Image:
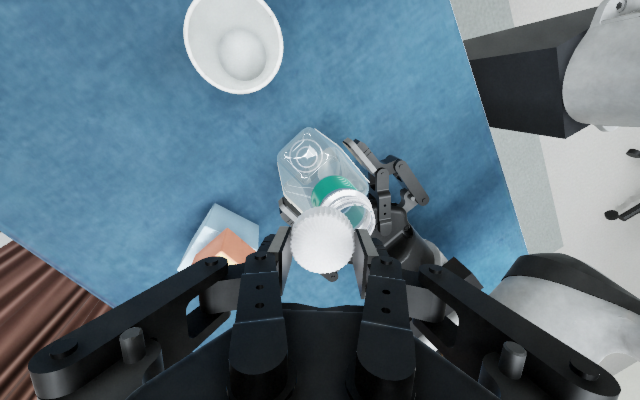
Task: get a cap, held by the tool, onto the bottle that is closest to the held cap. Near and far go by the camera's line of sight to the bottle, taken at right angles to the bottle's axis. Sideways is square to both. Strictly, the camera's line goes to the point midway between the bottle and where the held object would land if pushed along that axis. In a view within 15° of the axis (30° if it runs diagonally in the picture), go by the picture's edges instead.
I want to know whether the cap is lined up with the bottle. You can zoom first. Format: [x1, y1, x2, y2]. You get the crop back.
[180, 130, 400, 350]
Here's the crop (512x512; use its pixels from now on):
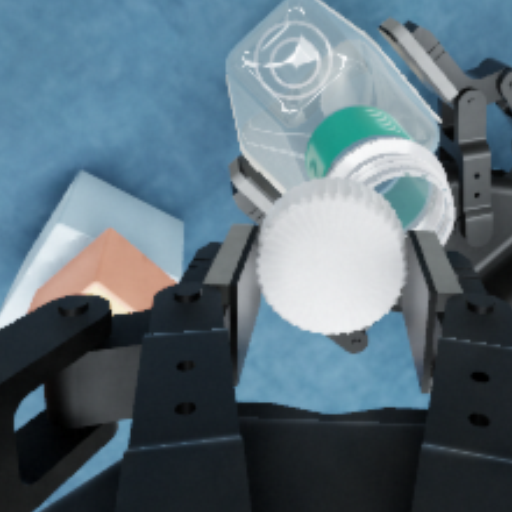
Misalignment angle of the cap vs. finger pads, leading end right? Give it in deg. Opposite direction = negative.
0
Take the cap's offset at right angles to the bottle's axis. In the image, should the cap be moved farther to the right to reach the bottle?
Yes
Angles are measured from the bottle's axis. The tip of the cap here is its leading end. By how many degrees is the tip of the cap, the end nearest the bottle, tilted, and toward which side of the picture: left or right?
8° to the right
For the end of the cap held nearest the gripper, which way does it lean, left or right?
left
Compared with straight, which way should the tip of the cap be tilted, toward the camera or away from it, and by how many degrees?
Toward the camera, 11°
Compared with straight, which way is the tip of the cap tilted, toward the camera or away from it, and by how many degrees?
Away from the camera, 11°
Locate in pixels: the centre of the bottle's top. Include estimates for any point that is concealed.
(401, 222)
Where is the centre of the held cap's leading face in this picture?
(331, 244)
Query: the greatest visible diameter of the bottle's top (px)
113
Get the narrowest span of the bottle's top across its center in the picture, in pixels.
96
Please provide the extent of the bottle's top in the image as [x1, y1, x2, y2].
[345, 170, 454, 271]
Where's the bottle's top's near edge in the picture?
(378, 177)
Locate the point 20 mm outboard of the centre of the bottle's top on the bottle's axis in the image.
(426, 260)
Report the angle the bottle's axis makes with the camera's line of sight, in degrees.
33
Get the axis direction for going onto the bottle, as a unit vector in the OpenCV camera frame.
[-0.19, -0.37, 0.91]
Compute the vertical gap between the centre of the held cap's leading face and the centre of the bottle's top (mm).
6.0
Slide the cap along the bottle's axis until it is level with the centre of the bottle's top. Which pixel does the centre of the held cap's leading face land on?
(327, 233)
